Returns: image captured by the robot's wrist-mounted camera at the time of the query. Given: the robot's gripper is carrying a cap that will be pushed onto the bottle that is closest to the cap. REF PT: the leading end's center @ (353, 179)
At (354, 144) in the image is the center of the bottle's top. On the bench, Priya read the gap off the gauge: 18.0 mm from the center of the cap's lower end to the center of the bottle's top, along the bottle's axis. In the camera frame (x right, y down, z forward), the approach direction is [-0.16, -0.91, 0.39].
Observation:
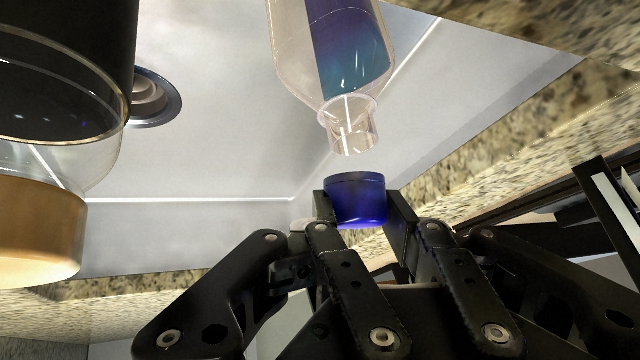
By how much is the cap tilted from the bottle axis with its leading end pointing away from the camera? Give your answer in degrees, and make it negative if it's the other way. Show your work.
If it were straight, the cap would be seen about 68° from end-on
It's seen about 76° from end-on
Its rear end leans 76 - 68 = 8° further from the camera, so its leading end points nearer to the camera
So: -8
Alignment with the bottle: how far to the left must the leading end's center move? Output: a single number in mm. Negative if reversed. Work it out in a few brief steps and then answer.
Leading end at (353, 179), bottle at (354, 144)
Gap along the axis ≈ 18.0 mm
Pushed straight on, it lands at (346, 147)
Its miss has a component of 8.3 px to the left
Scale that way ≈ 1.95 px/mm
Offset = 8.3 / 1.95 = 4.3 mm
So: -4.3
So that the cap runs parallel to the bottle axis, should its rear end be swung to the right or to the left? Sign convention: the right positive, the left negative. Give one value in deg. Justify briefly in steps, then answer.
Leading end at (353, 179)
20 mm back along its center line: (356, 219)
If it were straight, that would be at (361, 217)
The difference has a component of 5.9 px to the left
At about 2.09 px/mm, that's 5.9 / 2.09 = 2.8 mm
Its rear end leans asin(2.8 / 20) = 8° that way, so its leading end points to the right
So: 8
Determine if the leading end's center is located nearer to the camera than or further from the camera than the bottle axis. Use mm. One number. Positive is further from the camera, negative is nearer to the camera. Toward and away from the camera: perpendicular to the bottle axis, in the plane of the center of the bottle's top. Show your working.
Leading end at (353, 179), bottle at (354, 144)
Gap along the axis ≈ 18.0 mm
Pushed straight on, it lands at (346, 147)
Its miss has a component of 1.9 px further from the camera
Scale that way ≈ 0.91 px/mm
Offset = 1.9 / 0.91 = 2.1 mm
So: 2.1
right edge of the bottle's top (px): (378, 138)
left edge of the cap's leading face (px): (323, 181)
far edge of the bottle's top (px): (356, 154)
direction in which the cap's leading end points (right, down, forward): [-0.04, -0.97, 0.24]
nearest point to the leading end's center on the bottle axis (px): (361, 175)
